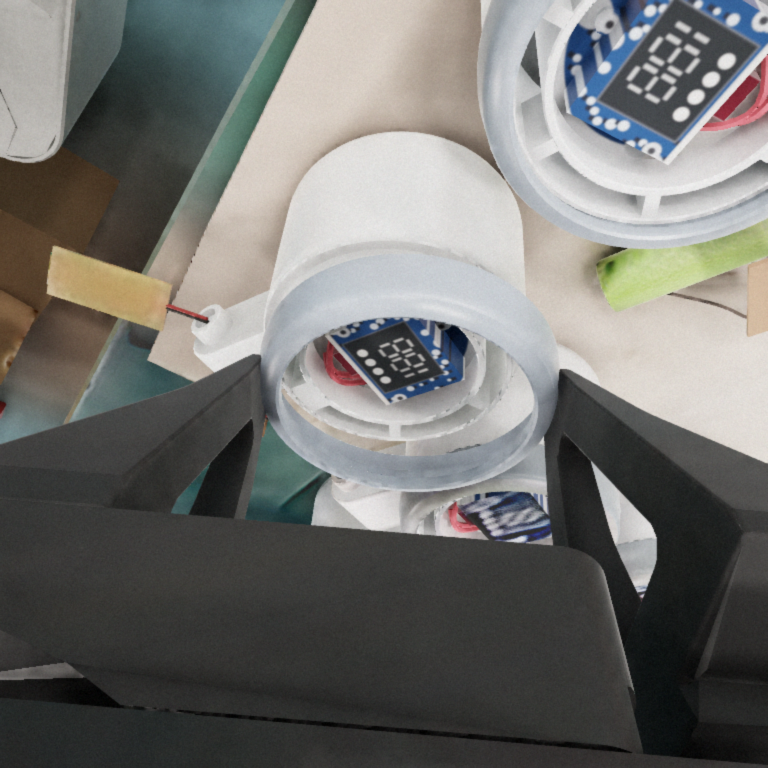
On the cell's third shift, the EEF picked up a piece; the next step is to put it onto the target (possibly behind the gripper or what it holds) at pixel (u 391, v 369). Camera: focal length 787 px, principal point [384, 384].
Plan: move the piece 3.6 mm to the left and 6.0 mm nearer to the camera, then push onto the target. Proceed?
No. That move goes the wrong way. Move the piece 3.6 mm to the left and 6.0 mm further from the camera. Then slide it straight on.
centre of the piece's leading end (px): [408, 370]
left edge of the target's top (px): [270, 359]
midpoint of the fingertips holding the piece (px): [407, 388]
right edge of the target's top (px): [512, 378]
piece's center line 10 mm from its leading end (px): [405, 407]
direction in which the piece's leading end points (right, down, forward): [0.07, -0.73, 0.67]
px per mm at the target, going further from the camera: 3.1
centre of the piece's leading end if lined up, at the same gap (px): [389, 387]
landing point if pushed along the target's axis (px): [410, 351]
